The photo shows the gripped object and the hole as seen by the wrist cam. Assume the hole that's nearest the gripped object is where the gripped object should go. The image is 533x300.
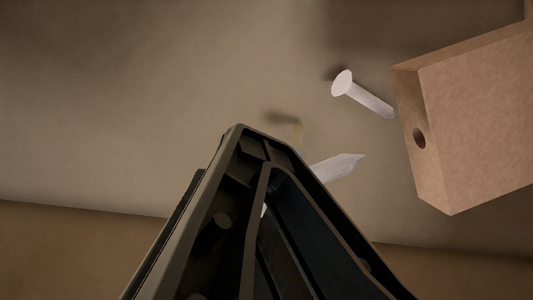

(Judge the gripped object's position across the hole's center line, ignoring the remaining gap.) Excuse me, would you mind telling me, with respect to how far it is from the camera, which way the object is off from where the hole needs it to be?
Too near the camera

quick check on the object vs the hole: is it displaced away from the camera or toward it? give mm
toward the camera, 1.8 mm

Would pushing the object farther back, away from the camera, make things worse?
No
